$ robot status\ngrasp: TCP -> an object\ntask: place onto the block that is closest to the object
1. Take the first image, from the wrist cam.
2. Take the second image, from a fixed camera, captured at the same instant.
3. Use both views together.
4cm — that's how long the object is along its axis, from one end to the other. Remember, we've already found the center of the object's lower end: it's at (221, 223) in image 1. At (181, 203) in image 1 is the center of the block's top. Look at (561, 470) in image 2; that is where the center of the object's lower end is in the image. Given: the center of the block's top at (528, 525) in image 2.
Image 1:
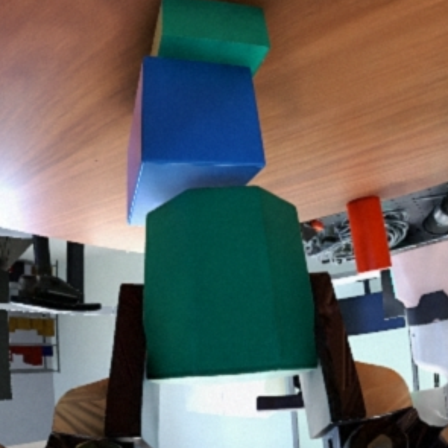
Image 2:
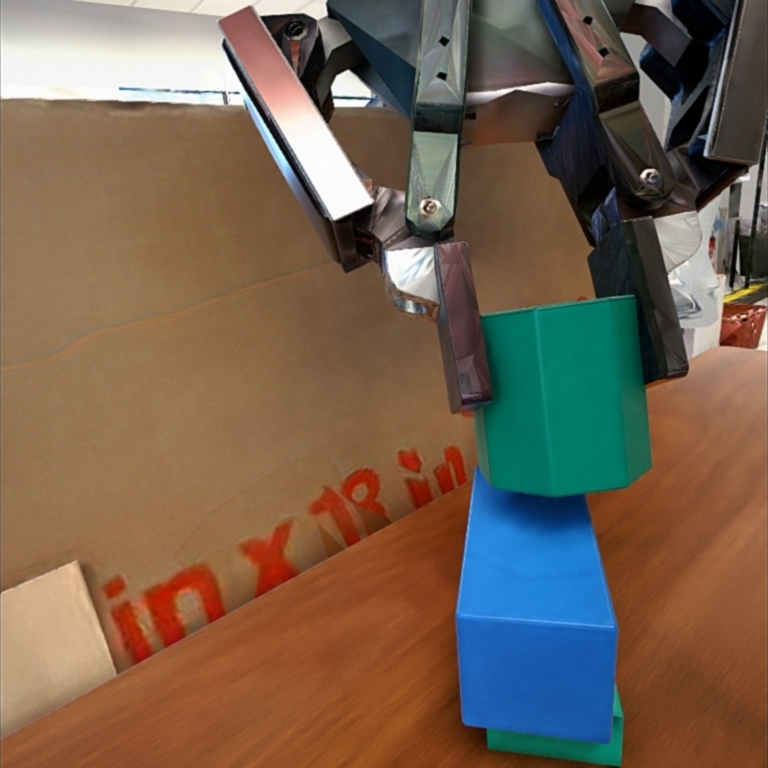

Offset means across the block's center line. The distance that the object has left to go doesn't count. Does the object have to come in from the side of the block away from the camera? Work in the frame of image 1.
No
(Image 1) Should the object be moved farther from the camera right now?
Yes
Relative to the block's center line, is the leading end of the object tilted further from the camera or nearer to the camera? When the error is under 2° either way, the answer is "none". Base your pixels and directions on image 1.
Further
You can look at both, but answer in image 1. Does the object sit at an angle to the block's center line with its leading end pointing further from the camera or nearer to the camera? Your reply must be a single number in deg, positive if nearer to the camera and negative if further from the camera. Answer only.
-14
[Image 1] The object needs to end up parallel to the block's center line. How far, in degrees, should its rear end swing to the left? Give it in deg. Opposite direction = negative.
-1
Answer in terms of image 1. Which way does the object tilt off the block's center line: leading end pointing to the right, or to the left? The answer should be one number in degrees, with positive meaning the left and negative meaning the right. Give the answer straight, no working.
-1
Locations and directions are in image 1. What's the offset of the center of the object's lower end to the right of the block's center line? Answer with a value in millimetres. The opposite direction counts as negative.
10.5
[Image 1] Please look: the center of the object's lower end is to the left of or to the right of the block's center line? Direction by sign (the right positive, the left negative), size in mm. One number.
10.5
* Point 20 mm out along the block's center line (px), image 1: (185, 272)
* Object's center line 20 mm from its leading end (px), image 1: (226, 297)
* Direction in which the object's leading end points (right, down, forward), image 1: [-0.06, -0.78, 0.62]
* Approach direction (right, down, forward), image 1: [-0.08, -0.91, 0.42]
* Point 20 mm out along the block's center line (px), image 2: (527, 449)
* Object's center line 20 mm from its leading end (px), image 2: (553, 390)
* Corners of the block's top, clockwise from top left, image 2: (474, 463), (579, 465), (620, 629), (454, 615)
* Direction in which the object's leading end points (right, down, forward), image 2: [0.13, 0.99, 0.09]
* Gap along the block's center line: 8.7 mm
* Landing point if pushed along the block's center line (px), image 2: (560, 501)
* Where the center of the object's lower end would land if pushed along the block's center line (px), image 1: (218, 192)
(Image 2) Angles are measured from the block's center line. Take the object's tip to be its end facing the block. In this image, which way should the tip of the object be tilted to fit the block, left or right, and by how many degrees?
Left, 5 degrees
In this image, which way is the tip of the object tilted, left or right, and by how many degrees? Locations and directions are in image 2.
Right, 5 degrees
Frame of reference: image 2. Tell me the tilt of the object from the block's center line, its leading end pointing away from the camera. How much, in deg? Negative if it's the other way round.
-13
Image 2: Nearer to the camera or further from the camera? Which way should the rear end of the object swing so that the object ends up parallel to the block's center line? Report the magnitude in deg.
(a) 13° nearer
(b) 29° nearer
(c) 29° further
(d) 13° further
a
